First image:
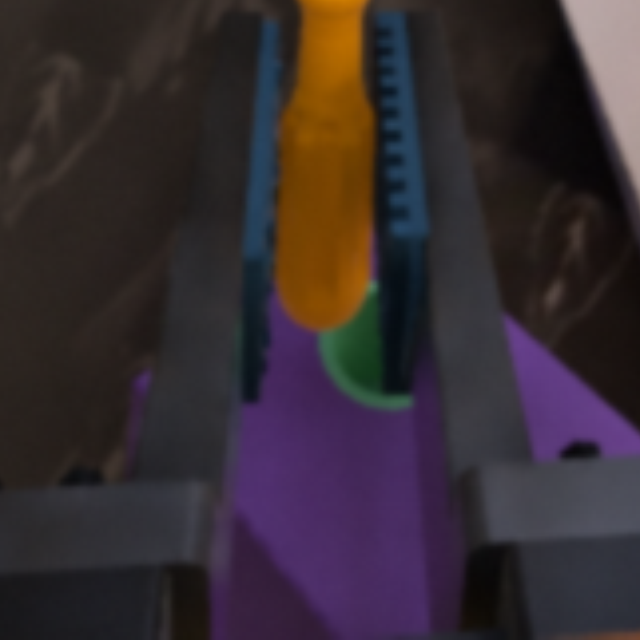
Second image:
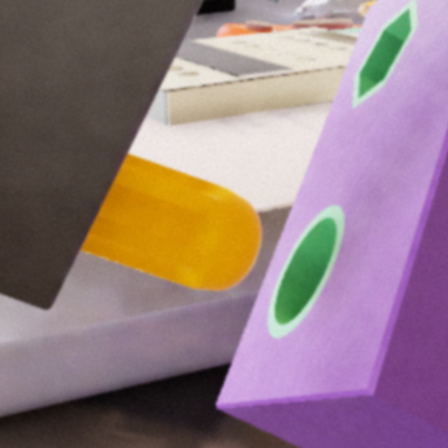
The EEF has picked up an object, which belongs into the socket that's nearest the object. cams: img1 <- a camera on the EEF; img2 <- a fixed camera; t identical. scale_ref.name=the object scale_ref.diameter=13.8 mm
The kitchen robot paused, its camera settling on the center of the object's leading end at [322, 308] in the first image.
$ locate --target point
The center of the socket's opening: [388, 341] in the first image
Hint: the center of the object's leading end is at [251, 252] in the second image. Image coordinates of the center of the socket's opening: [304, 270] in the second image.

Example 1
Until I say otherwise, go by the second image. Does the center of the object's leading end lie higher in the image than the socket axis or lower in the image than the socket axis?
lower
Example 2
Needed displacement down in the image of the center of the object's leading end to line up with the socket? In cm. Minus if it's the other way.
-0.1
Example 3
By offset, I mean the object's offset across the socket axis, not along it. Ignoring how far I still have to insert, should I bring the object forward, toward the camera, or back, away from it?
I should bring it back.
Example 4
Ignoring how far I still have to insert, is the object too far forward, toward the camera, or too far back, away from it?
It's too far forward.
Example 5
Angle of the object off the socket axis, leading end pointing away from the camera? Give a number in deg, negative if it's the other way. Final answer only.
2
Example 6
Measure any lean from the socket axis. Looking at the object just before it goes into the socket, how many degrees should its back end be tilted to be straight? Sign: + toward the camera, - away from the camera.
-2°
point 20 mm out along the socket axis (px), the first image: [405, 248]
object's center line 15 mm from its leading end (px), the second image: [145, 215]
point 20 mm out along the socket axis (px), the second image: [186, 209]
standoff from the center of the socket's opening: 1.2 cm
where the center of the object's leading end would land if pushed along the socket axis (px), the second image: [325, 289]
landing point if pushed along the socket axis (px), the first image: [313, 361]
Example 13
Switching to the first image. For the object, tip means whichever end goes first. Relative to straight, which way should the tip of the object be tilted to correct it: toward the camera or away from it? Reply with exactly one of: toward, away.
away
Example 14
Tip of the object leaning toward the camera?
Yes
